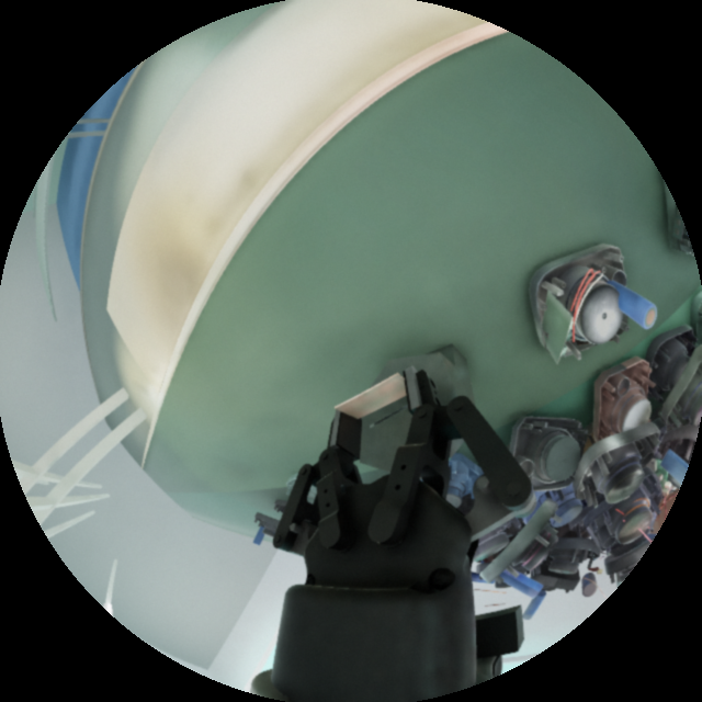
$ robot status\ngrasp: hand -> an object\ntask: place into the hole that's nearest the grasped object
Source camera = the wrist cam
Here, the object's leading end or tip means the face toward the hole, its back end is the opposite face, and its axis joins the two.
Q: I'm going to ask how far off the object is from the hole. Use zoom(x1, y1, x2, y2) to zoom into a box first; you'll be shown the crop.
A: zoom(340, 350, 470, 480)
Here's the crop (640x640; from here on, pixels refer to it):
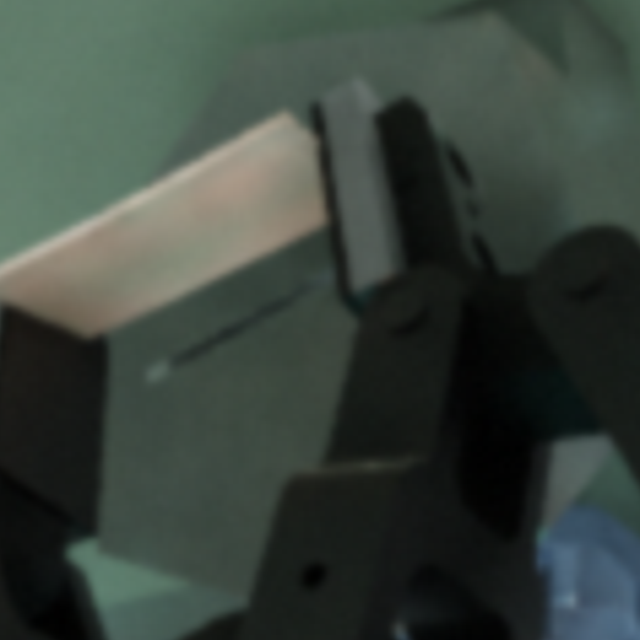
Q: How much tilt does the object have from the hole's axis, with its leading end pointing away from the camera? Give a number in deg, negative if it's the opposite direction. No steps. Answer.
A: +8
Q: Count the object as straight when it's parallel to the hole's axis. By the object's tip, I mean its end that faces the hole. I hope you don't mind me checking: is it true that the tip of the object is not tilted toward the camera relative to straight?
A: Yes
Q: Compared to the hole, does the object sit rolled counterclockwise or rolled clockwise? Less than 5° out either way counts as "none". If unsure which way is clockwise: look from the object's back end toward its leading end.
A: none
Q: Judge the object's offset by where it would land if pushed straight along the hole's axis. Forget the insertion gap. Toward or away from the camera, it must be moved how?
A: Away from the camera
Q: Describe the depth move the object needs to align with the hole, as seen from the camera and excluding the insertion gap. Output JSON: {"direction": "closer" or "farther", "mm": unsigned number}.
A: {"direction": "farther", "mm": 4.2}
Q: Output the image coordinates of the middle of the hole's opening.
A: (292, 297)
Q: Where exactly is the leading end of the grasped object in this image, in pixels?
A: (226, 271)
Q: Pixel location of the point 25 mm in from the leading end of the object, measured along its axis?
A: (116, 213)
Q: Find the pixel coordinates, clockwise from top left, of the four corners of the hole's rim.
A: (167, 360), (429, 209), (433, 222), (168, 372)
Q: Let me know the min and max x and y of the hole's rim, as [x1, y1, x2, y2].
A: [167, 209, 433, 372]
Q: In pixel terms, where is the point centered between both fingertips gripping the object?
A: (201, 244)
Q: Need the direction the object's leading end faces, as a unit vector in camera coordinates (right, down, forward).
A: [0.66, 0.45, 0.61]
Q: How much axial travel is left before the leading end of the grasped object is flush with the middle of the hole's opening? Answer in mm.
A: 19.0 mm
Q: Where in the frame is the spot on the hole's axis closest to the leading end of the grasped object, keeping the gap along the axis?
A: (210, 258)
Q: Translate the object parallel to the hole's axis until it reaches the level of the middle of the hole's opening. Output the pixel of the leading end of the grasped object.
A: (308, 310)
